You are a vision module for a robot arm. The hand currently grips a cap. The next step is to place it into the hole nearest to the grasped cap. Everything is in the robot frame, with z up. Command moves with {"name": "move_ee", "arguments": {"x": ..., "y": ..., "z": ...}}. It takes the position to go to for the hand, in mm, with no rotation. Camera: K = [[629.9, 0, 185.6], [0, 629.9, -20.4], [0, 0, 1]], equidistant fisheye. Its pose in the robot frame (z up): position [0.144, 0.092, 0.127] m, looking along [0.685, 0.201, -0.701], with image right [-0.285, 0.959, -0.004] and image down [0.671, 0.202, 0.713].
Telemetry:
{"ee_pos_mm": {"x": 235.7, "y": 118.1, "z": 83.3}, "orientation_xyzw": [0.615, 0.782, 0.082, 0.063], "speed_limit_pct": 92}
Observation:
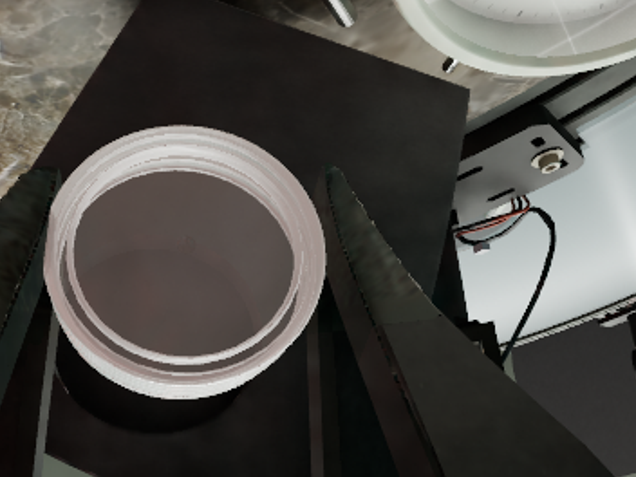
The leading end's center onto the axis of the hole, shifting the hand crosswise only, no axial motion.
{"name": "move_ee", "arguments": {"x": 236.5, "y": 114.6, "z": 86.3}}
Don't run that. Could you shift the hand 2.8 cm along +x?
{"name": "move_ee", "arguments": {"x": 263.7, "y": 118.1, "z": 83.3}}
